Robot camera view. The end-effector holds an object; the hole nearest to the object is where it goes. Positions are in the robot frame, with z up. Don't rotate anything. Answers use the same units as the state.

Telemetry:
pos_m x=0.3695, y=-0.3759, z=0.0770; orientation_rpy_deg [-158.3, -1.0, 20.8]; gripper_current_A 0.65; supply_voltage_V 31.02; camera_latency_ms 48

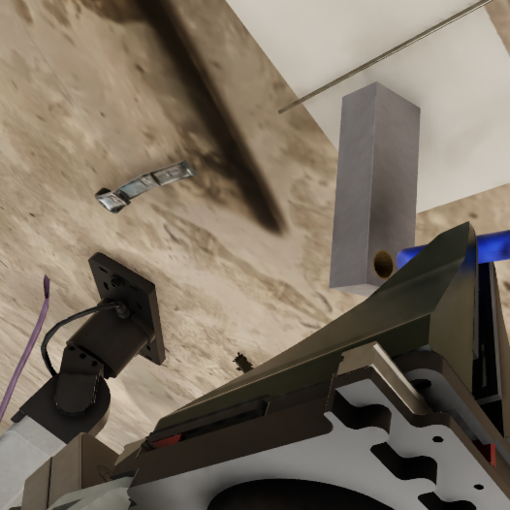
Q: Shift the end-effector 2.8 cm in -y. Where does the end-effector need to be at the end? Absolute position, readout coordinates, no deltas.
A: x=0.3695, y=-0.4039, z=0.0770
